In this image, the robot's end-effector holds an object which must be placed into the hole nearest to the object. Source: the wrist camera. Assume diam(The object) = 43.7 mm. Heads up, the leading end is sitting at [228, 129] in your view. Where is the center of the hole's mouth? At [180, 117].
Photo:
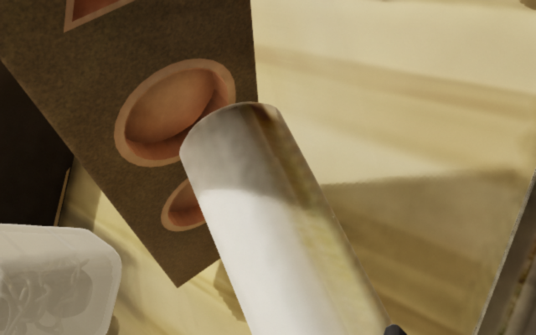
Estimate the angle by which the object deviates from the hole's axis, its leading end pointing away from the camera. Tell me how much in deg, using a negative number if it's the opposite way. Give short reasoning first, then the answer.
If it were straight, the object would be seen about 57° from end-on
It's seen about 62° from end-on
Its back end leans 62 - 57 = 5° farther from the camera, so its leading end points closer to the camera
Answer: -5
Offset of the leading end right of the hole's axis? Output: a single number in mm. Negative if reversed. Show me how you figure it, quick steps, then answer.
Leading end at [228, 129], hole at [180, 117]
Gap along the axis ≈ 17.4 mm
Pushed straight in, it lands at [205, 104]
Its miss has a component of 27.8 px right
Scale that way ≈ 2.39 px/mm
Offset = 27.8 / 2.39 = 11.6 mm
Answer: 11.6
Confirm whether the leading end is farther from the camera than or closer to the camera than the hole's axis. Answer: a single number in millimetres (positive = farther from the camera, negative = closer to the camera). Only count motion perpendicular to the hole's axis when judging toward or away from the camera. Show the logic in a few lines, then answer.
Leading end at [228, 129], hole at [180, 117]
Gap along the axis ≈ 17.4 mm
Pushed straight in, it lands at [205, 104]
Its miss has a component of 6.0 px farther from the camera
Scale that way ≈ 1.51 px/mm
Offset = 6.0 / 1.51 = 4.0 mm
Answer: 4.0
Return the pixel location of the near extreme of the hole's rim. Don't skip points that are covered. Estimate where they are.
[151, 85]
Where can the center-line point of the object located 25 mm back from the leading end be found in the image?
[252, 182]
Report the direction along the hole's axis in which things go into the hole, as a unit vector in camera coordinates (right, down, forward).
[-0.60, -0.67, 0.44]
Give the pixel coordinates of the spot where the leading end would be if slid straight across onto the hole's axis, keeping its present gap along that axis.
[202, 144]
